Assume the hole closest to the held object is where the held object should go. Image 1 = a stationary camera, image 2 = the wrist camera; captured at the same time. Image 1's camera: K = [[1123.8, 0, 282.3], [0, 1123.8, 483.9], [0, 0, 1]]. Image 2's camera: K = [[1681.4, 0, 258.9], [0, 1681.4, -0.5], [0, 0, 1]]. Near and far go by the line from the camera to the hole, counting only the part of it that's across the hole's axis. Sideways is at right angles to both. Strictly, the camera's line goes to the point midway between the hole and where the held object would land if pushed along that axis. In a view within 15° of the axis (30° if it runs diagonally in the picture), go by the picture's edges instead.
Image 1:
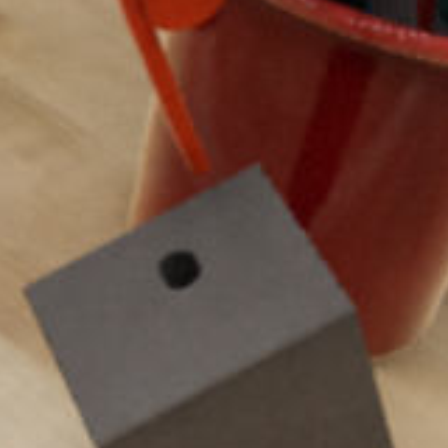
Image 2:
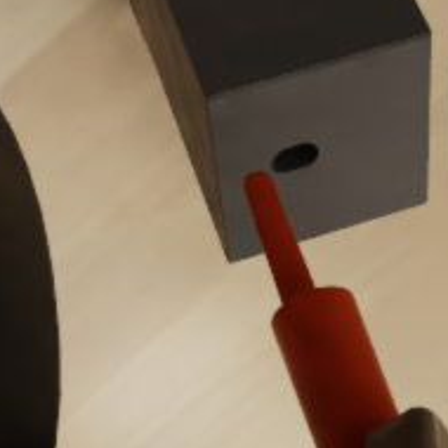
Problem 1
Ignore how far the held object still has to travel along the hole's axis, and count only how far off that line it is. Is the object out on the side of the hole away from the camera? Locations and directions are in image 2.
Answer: No

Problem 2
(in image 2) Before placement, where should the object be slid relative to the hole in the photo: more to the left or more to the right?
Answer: It should be slid more to the right.
